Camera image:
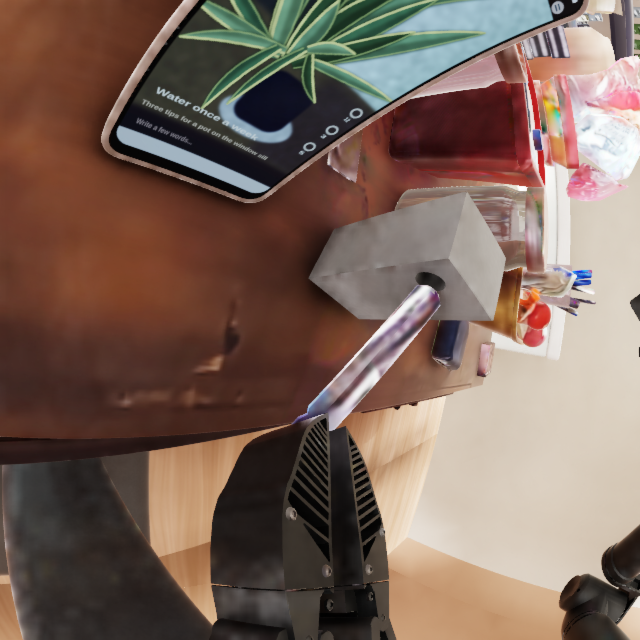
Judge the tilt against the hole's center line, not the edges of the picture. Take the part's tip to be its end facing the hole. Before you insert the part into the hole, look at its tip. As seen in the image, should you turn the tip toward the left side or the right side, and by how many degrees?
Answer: The left side, 19 degrees
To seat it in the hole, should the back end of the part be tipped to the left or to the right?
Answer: right
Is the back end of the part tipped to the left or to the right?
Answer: left
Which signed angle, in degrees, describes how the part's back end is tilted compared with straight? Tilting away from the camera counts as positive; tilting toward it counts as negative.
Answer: +6°
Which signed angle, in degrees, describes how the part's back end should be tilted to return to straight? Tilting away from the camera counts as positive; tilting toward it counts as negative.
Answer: -6°
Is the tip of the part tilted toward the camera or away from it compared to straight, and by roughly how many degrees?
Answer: Toward the camera, 6°
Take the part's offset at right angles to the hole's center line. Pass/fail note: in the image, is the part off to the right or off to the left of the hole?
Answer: Off to the right
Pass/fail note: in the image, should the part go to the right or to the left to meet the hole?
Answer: To the left
